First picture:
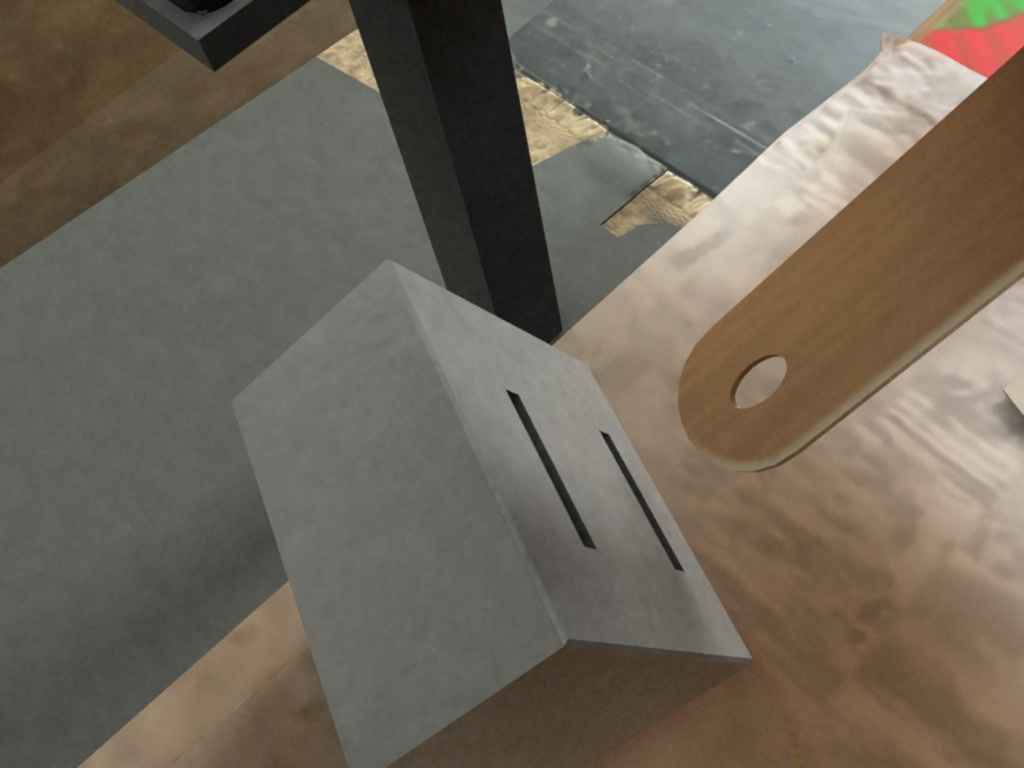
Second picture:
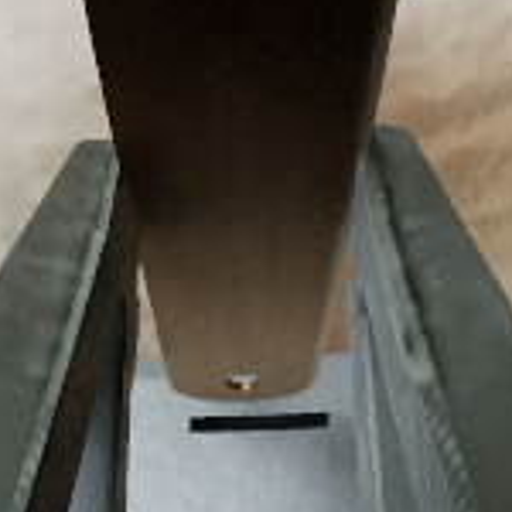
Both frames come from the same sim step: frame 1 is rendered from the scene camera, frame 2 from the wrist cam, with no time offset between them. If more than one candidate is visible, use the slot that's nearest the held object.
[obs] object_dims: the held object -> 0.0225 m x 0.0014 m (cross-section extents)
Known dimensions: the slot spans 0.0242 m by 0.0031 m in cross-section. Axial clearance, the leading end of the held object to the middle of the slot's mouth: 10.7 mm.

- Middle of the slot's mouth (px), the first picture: (640, 498)
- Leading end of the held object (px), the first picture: (691, 440)
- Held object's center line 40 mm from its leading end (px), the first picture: (921, 246)
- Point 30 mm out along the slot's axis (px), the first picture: (813, 373)
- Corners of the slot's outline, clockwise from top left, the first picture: (598, 430), (608, 434), (684, 571), (675, 569)
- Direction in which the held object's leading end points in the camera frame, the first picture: [-0.65, 0.63, 0.42]
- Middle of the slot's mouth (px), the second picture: (260, 423)
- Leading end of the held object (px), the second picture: (243, 398)
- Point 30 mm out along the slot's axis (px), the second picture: (264, 356)
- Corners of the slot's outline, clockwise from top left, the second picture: (189, 417), (329, 411), (331, 427), (189, 432)
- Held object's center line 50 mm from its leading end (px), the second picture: (243, 302)
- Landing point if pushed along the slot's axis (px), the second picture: (242, 420)
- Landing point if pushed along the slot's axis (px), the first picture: (633, 482)
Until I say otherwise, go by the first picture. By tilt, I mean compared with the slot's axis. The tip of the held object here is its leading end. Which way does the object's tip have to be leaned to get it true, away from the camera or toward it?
Toward
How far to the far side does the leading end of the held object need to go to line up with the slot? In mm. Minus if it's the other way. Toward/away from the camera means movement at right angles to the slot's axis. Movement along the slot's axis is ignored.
-1.8
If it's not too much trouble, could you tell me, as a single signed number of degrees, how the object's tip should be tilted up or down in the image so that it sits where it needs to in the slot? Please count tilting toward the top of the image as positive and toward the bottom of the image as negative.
+4°
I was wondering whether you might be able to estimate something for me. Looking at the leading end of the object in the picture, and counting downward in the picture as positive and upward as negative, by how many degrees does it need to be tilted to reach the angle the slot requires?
-4°
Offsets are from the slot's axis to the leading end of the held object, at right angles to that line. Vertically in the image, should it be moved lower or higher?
Lower
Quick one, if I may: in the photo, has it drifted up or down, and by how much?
Up, 2.4 mm
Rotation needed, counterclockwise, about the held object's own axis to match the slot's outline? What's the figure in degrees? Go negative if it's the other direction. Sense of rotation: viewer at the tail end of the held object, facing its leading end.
1
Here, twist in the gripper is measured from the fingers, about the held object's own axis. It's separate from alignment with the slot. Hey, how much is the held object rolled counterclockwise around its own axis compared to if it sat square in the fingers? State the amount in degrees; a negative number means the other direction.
1
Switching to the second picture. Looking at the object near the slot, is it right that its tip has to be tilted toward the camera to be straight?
Yes
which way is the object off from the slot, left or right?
left
